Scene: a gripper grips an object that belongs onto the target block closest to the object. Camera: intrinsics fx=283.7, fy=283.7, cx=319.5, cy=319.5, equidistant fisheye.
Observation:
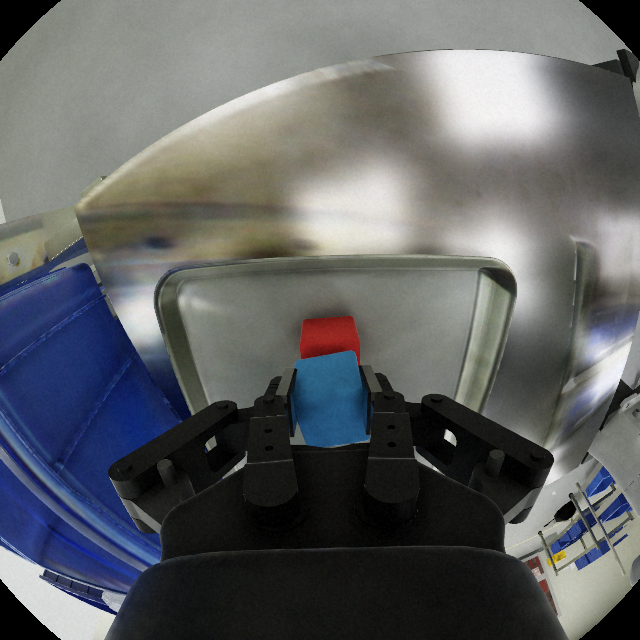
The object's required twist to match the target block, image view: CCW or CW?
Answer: CW
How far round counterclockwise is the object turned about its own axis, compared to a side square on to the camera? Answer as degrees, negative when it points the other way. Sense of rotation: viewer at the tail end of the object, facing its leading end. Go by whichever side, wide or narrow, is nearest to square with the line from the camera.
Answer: 10
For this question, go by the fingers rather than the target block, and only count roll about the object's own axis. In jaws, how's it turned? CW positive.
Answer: -10°
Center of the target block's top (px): [331, 370]
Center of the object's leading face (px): [330, 380]
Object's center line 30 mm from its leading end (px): [332, 415]
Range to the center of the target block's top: 17.6 cm
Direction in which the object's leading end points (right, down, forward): [0.01, -0.41, 0.91]
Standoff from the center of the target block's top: 10.1 mm
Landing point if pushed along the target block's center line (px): [330, 370]
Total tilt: 1 degree
